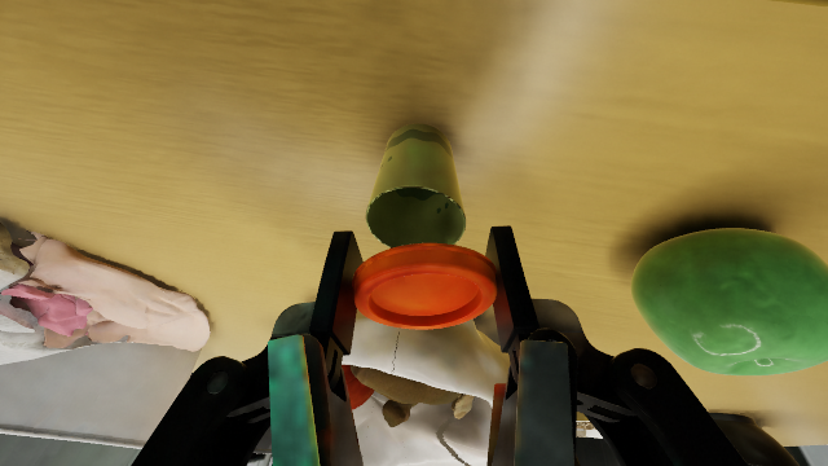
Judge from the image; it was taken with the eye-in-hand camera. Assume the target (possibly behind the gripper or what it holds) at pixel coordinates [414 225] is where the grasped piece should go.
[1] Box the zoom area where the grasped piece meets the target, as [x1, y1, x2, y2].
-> [330, 150, 570, 390]
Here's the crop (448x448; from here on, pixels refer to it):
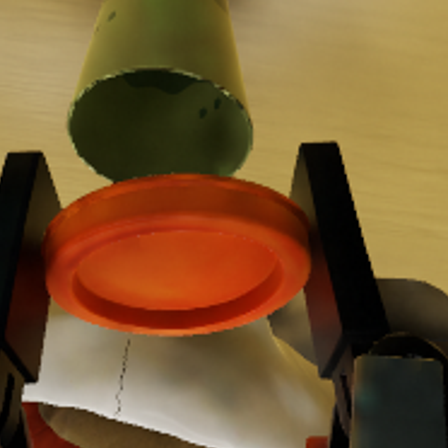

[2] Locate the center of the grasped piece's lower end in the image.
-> [176, 250]

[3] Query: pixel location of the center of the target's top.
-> [157, 140]

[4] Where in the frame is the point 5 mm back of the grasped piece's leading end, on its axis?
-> [177, 273]

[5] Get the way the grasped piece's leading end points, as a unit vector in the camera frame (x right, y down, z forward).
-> [-0.02, -0.77, 0.64]

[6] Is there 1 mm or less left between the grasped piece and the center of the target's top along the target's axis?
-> No

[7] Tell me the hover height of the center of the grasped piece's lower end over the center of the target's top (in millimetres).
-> 30.8

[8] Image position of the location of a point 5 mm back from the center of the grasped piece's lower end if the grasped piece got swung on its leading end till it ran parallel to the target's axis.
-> [173, 273]

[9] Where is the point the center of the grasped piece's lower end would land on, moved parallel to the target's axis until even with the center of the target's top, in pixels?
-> [189, 132]

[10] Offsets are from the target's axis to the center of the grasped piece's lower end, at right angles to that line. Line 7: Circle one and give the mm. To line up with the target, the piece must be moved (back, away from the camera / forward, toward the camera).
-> Back, away from the camera, 4.1 mm

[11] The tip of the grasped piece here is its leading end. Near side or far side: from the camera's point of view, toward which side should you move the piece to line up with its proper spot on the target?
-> Far side

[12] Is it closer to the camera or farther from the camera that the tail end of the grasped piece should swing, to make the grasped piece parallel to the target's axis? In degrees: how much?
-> 1 degree farther

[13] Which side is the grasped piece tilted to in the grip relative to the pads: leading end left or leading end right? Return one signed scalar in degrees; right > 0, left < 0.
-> -1

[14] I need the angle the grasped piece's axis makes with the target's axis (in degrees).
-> 8
